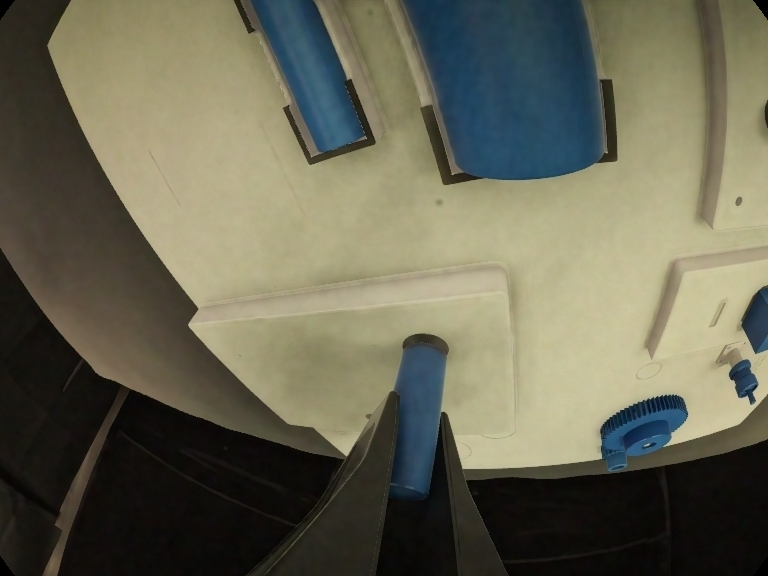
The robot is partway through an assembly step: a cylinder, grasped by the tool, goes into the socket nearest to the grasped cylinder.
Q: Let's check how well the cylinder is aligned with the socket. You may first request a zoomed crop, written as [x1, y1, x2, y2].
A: [300, 260, 570, 530]
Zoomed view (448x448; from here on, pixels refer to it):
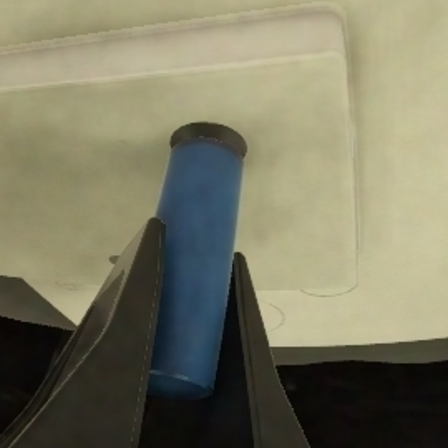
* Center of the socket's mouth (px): (208, 147)
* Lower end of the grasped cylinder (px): (206, 161)
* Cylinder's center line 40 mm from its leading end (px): (173, 337)
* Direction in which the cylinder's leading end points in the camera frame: [0.21, -0.62, 0.75]
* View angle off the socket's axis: 53°
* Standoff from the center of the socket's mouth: 4.1 mm
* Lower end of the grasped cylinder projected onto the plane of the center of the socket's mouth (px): (208, 146)
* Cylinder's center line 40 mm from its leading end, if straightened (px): (176, 341)
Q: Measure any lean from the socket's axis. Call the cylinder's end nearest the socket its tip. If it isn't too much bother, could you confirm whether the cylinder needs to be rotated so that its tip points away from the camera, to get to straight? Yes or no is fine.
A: No
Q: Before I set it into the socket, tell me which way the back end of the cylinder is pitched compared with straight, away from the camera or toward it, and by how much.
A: Toward the camera by 3°
